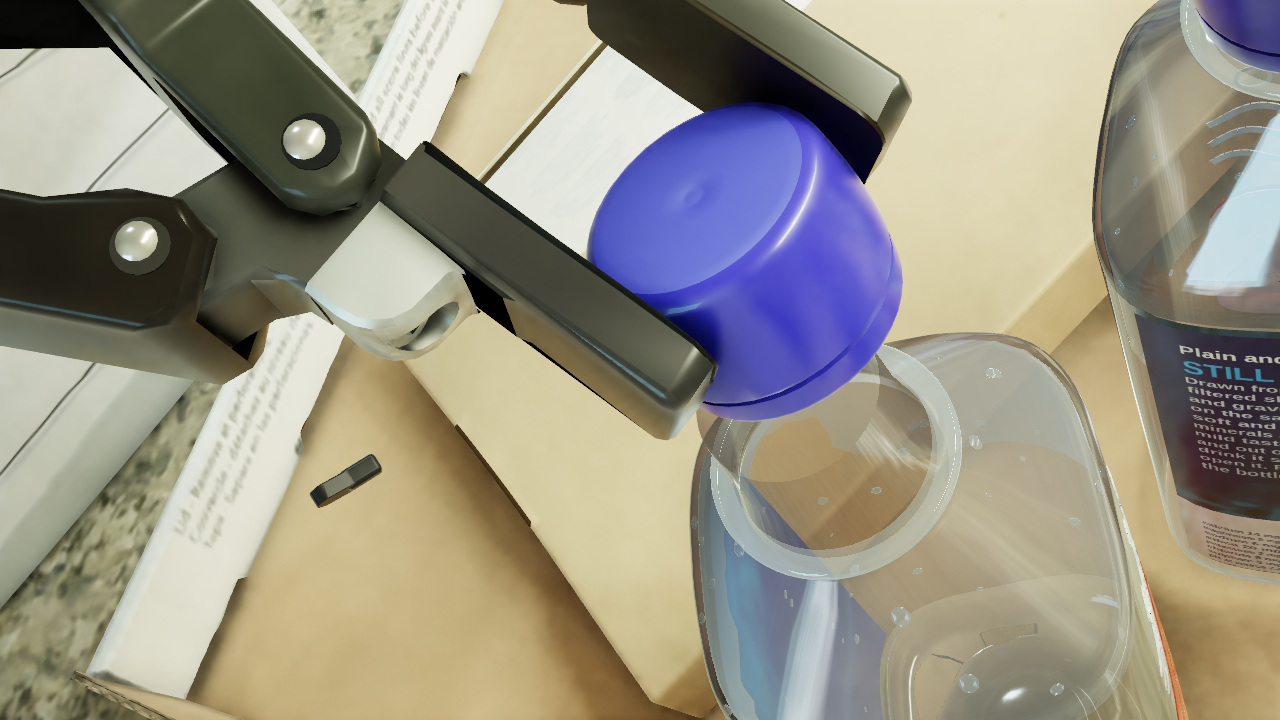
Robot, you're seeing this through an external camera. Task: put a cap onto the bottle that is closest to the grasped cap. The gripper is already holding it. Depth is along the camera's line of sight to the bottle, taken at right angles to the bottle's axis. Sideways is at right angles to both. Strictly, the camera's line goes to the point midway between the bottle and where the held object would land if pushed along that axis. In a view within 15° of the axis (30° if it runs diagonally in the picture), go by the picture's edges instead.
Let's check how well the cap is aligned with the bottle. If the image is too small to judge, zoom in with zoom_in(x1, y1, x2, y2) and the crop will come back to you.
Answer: zoom_in(580, 140, 1020, 580)
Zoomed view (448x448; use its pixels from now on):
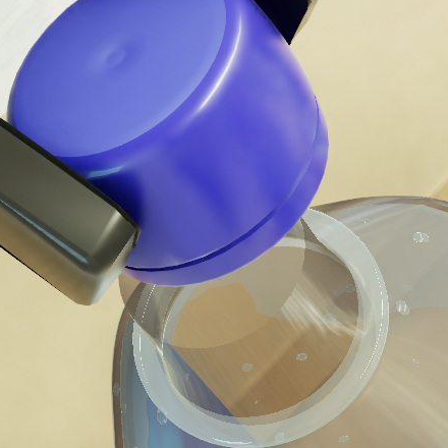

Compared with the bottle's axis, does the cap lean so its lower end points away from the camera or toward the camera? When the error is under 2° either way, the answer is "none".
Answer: Toward

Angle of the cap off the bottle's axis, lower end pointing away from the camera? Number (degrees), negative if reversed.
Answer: -12

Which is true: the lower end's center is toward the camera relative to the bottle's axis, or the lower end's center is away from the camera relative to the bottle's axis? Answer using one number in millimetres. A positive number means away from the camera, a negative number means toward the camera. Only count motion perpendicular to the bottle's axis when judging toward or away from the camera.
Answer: 3.5

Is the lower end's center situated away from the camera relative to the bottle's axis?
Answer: Yes

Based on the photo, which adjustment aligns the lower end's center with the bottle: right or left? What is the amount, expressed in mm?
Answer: Left, 5.2 mm

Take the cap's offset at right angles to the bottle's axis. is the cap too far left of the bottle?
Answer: no

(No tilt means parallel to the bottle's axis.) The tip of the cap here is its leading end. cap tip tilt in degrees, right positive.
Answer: 3

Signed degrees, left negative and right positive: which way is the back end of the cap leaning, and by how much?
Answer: -3°

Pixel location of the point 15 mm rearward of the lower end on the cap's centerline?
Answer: (147, 99)

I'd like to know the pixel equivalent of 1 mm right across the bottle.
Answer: 8.7

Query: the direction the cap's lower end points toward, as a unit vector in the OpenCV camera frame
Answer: [0.52, 0.56, 0.65]

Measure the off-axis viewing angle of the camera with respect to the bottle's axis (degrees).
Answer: 33°

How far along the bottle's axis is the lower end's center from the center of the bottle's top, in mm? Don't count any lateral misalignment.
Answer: 7.2 mm

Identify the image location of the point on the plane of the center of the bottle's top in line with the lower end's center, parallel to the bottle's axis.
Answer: (230, 210)

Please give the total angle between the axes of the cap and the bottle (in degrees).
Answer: 12°
